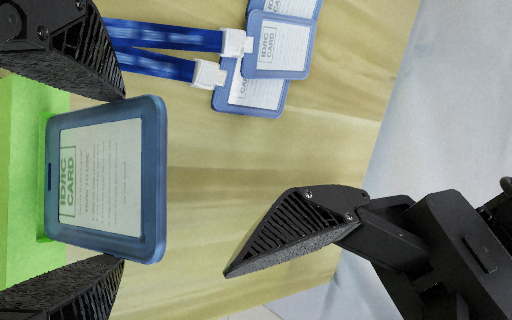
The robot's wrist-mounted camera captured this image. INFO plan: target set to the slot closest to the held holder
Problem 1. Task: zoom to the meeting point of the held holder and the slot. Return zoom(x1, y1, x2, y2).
zoom(0, 70, 250, 320)
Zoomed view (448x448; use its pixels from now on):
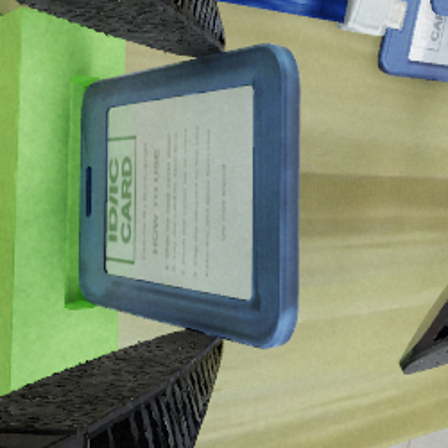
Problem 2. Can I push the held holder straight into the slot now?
Yes. It's lined up and straight, so slide it straight in.
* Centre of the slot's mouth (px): (85, 191)
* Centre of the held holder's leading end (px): (86, 191)
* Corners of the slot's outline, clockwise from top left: (70, 74), (105, 78), (99, 307), (64, 311)
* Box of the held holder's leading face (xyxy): [77, 96, 96, 287]
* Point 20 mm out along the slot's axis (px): (112, 190)
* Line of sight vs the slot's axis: 21.8°
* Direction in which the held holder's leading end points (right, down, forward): [-0.74, 0.02, 0.67]
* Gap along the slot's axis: 1.9 mm
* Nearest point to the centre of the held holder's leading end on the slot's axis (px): (87, 191)
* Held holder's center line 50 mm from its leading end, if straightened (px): (163, 189)
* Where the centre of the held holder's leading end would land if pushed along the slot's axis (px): (84, 191)
